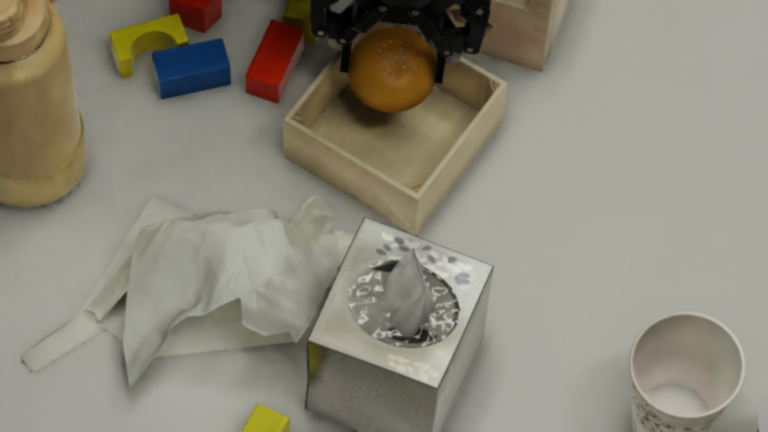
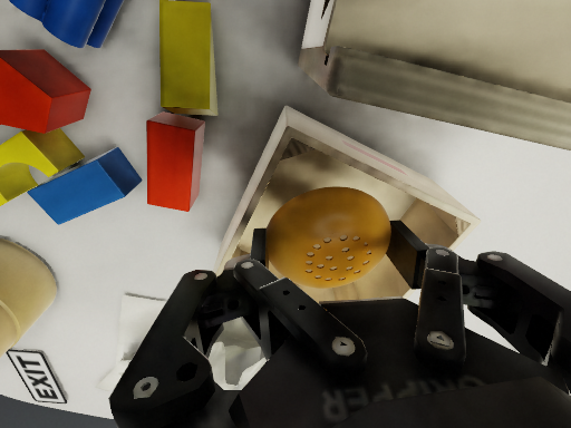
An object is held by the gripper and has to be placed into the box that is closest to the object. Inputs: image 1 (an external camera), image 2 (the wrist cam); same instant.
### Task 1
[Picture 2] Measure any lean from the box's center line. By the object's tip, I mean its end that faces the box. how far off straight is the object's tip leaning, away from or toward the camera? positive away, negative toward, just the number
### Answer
-10.3°

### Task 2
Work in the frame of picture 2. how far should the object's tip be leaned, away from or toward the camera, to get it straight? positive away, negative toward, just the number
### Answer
+10.3°

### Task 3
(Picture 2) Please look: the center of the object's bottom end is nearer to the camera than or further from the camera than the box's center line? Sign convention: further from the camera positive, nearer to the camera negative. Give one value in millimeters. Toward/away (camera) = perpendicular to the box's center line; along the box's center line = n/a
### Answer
-25

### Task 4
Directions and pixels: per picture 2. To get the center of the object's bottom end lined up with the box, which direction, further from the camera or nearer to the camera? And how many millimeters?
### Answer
Further, 25 mm

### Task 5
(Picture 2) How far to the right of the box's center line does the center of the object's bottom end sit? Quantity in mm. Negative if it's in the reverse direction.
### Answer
-1
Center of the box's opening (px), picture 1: (396, 101)
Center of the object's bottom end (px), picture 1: (391, 70)
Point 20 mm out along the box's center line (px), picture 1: (397, 88)
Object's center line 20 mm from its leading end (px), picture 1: (393, 61)
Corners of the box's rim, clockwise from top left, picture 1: (376, 13), (499, 84), (417, 192), (292, 117)
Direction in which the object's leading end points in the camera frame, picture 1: [-0.05, 0.31, 0.95]
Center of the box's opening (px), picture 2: (333, 261)
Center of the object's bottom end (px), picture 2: (326, 237)
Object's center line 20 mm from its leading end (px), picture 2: (332, 263)
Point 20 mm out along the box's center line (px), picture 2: (338, 282)
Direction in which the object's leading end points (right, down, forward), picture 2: [-0.06, -0.63, 0.77]
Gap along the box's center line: 8 mm
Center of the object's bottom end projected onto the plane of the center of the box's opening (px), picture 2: (324, 230)
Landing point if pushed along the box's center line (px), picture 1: (391, 75)
